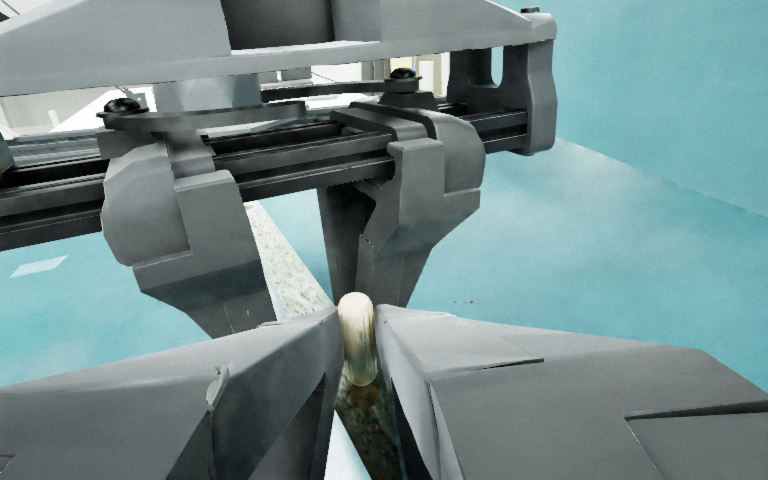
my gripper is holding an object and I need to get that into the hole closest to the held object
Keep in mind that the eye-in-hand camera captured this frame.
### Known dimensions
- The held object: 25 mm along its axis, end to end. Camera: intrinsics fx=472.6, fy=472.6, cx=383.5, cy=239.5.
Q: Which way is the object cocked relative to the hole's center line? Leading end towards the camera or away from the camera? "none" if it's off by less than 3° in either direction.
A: Away
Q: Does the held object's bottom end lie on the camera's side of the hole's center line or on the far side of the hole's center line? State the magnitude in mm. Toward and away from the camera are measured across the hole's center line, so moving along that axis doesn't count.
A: 5.1 mm to the far side
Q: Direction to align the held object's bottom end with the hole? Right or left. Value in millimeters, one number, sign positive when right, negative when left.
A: 0.1
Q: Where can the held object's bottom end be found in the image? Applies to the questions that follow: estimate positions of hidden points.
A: (361, 377)
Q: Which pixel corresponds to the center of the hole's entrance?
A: (363, 395)
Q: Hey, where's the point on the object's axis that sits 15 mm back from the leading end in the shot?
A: (357, 332)
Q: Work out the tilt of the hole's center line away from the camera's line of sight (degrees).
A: 47
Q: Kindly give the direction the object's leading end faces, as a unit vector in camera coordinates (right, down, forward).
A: [0.04, 0.85, 0.52]
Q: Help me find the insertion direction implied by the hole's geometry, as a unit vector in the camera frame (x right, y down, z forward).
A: [0.05, 0.91, 0.42]
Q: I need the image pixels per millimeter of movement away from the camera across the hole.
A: 2.9
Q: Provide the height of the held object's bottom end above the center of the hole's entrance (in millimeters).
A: 1.3
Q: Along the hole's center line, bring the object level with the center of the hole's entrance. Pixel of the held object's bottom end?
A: (362, 381)
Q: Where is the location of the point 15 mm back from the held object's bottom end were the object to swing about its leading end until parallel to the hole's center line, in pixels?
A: (357, 327)
